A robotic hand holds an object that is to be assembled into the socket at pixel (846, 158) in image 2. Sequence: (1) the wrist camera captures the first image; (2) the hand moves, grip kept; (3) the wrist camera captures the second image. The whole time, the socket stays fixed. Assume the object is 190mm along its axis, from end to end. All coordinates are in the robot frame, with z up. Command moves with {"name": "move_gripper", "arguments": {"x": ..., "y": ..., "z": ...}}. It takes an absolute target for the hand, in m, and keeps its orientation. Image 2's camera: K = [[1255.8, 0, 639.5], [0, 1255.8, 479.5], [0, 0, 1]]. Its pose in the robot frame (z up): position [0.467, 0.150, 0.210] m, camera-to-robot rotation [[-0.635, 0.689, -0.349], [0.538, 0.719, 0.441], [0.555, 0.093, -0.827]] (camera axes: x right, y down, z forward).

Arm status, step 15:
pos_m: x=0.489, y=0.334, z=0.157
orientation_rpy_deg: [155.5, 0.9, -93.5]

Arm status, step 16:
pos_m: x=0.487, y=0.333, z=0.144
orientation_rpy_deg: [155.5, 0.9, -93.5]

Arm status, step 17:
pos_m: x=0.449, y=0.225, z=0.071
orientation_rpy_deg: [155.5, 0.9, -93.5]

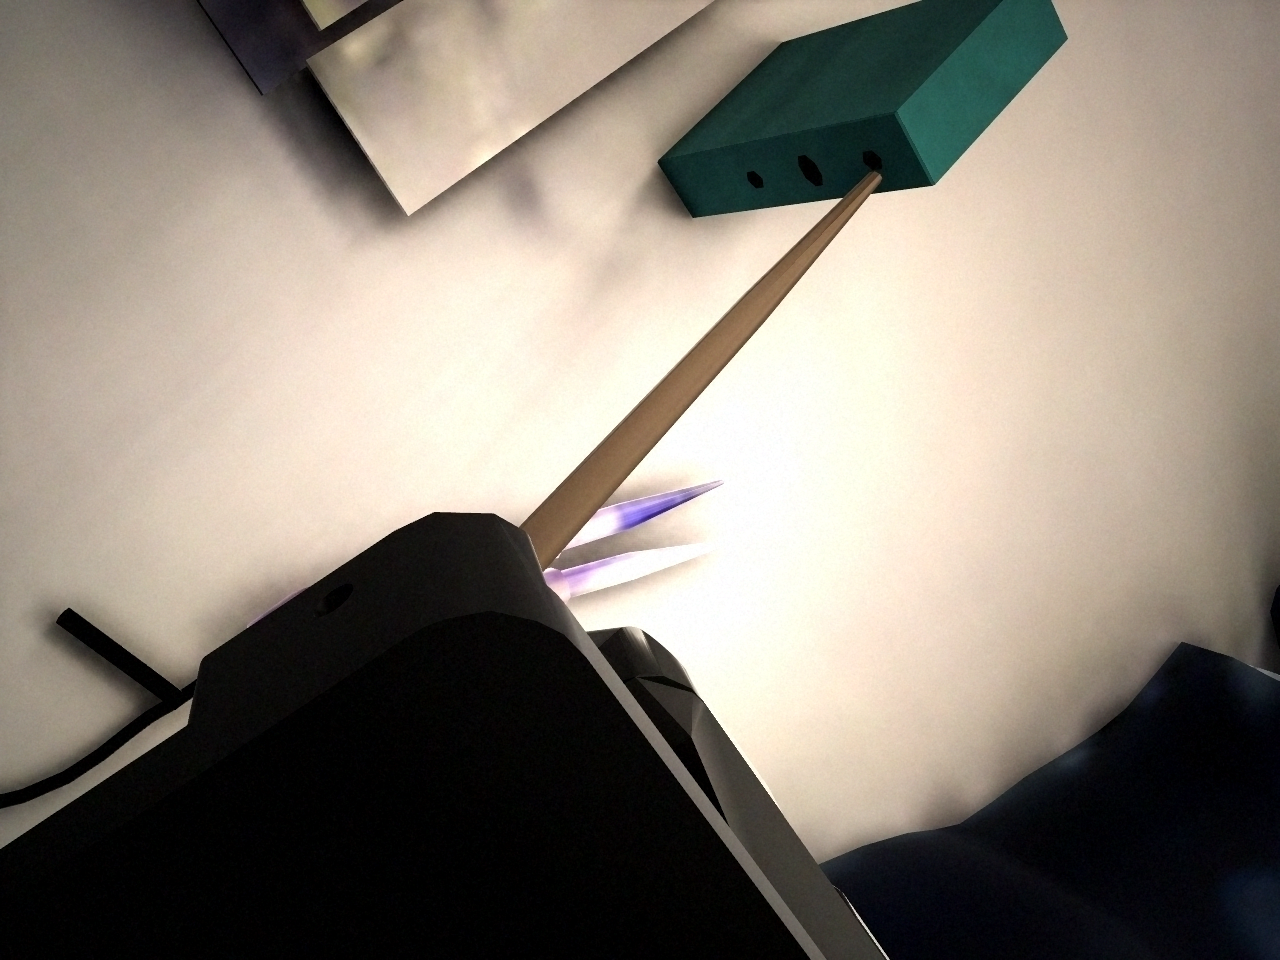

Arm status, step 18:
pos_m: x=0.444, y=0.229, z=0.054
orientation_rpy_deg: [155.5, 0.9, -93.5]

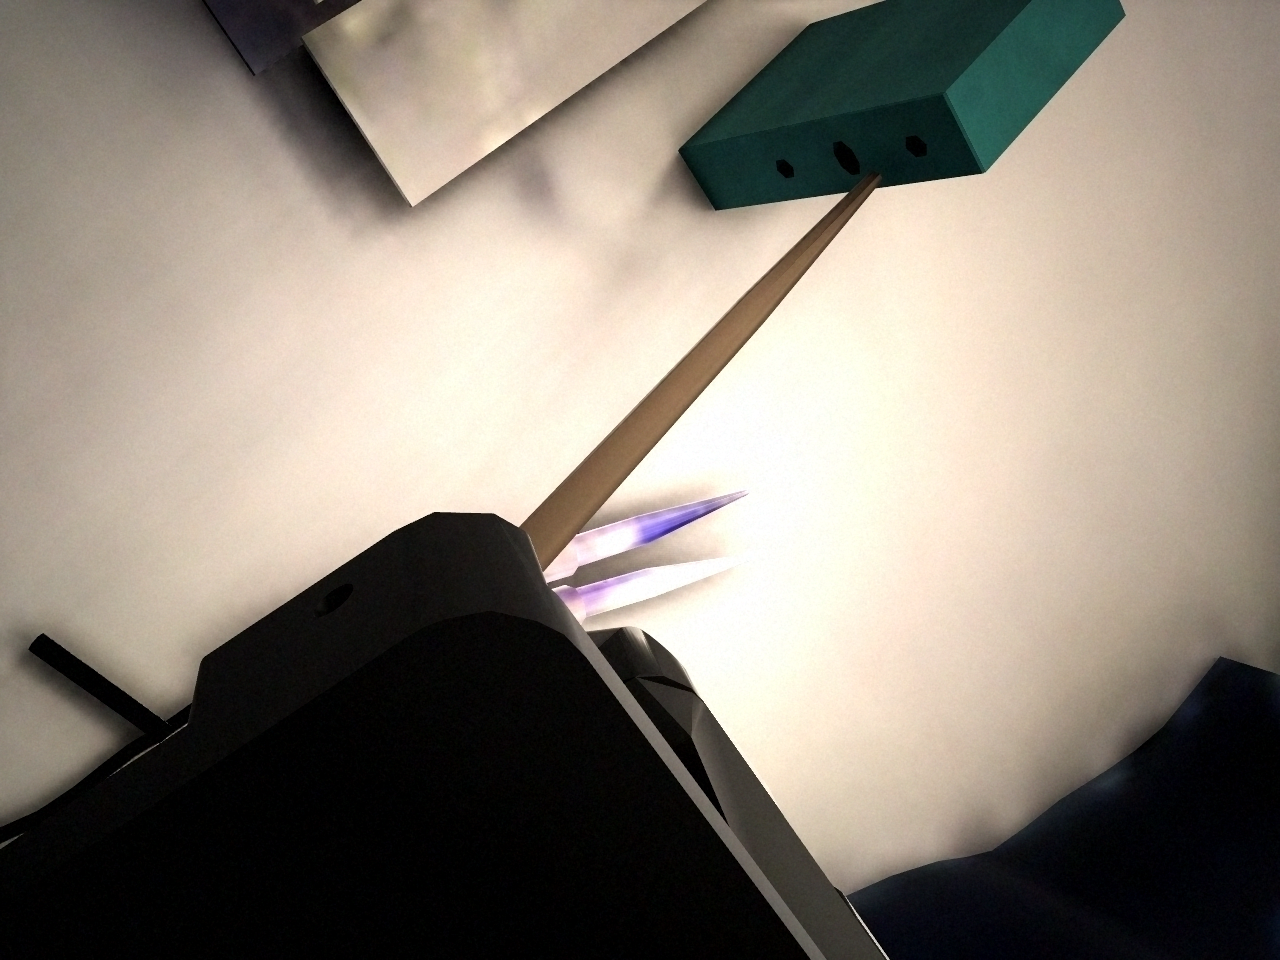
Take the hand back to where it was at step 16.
{"name": "move_gripper", "arguments": {"x": 0.487, "y": 0.333, "z": 0.144}}
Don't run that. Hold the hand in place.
{"name": "move_gripper", "arguments": {"x": 0.444, "y": 0.229, "z": 0.054}}
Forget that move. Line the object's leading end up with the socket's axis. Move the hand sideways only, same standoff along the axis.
{"name": "move_gripper", "arguments": {"x": 0.444, "y": 0.227, "z": 0.046}}
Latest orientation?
[155.5, 0.9, -93.5]
